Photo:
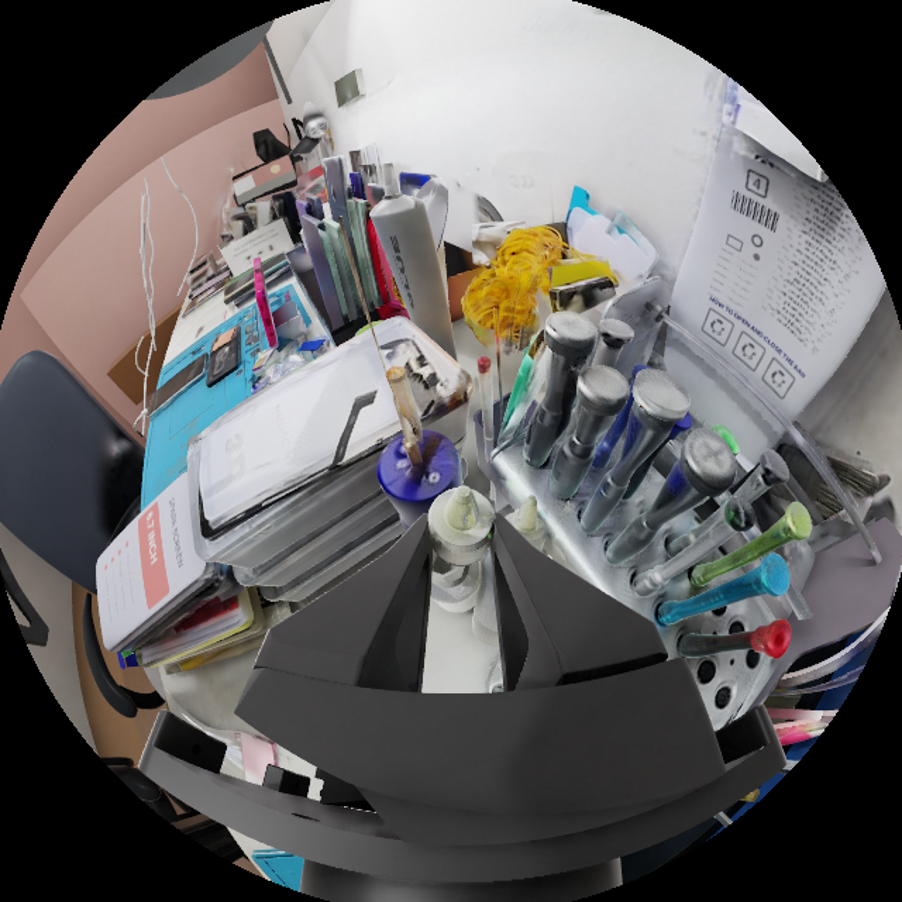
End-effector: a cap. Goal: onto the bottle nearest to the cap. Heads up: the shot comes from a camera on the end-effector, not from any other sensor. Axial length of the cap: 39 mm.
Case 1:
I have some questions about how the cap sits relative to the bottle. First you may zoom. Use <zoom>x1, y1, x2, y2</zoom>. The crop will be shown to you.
<zoom>390, 460, 540, 610</zoom>
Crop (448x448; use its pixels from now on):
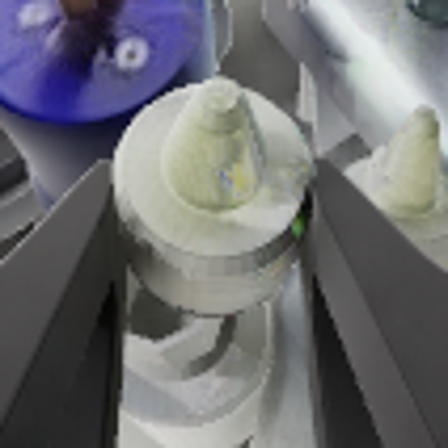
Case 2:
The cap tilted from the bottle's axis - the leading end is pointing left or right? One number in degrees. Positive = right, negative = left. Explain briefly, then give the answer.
Leading end at [209, 234]
30 mm back along its center line: [211, 132]
If it were straight, that would be at [179, 149]
The difference has a component of 31.4 px right
At about 10.09 px/mm, that's 31.4 / 10.09 = 3.1 mm
Its top leans asin(3.1 / 30) = 6° that way, so its leading end points left
Answer: -6
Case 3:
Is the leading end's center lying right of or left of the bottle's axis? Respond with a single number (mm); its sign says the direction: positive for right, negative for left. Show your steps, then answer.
Leading end at [209, 234], bottle at [154, 294]
Gap along the axis ≈ 25.3 mm
Pushed straight on, it lands at [225, 280]
Its miss has a component of 71.4 px right
Scale that way ≈ 6.59 px/mm
Offset = 71.4 / 6.59 = 10.8 mm
Answer: 10.8
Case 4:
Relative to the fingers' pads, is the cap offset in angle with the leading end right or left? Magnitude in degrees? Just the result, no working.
1° left
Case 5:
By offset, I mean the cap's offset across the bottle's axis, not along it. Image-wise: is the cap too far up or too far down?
Too far up
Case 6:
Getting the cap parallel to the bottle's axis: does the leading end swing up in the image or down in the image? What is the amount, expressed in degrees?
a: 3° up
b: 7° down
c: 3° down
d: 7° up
a
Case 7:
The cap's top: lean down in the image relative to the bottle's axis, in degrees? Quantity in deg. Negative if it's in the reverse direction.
-3
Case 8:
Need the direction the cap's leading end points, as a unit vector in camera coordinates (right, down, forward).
[0.02, 0.58, 0.81]
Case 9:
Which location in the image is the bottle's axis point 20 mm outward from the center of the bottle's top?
[131, 261]
